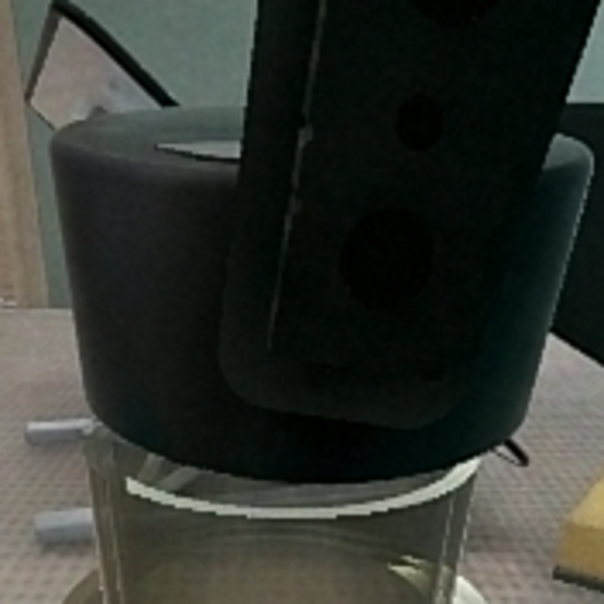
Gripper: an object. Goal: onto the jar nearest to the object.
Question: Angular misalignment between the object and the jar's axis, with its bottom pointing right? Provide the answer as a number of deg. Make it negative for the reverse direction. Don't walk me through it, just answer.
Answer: -1
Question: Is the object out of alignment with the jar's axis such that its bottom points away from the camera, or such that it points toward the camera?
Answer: Away
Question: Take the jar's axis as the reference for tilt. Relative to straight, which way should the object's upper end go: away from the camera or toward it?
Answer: Its upper end should go away from the camera.
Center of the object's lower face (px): (304,377)
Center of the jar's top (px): (281,438)
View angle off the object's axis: 68 deg
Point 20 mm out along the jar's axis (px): (285,285)
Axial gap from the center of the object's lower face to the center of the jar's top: 8.3 mm
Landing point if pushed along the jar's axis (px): (302,436)
